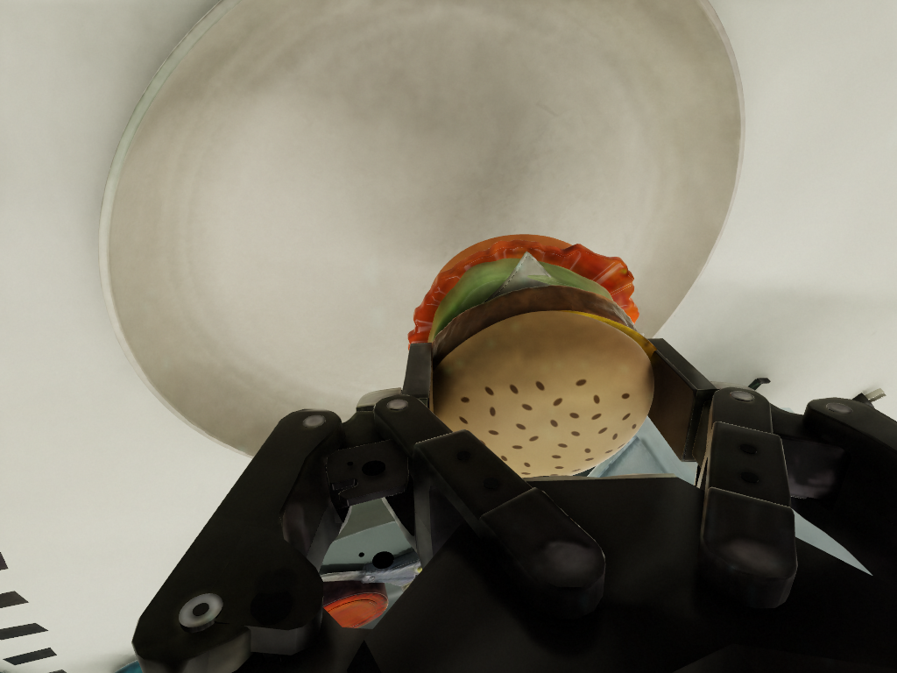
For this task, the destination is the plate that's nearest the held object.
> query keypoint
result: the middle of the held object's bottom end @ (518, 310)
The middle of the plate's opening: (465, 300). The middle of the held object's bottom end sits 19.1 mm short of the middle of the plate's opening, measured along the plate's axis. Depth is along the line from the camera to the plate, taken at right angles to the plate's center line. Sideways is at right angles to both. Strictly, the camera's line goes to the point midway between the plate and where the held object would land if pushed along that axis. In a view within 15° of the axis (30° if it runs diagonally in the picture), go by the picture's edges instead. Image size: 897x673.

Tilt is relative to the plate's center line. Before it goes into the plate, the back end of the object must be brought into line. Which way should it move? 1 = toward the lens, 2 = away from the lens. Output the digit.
2
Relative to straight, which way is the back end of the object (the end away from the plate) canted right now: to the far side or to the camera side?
Camera side
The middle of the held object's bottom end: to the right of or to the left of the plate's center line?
Right
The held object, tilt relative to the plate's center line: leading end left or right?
Right
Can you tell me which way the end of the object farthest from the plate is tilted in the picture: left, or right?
Left
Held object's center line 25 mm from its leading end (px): (527, 356)
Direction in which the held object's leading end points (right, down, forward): [-0.02, -0.67, 0.74]
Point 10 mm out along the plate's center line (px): (473, 316)
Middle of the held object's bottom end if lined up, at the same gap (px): (482, 331)
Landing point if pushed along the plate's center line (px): (499, 280)
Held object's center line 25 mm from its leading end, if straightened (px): (546, 356)
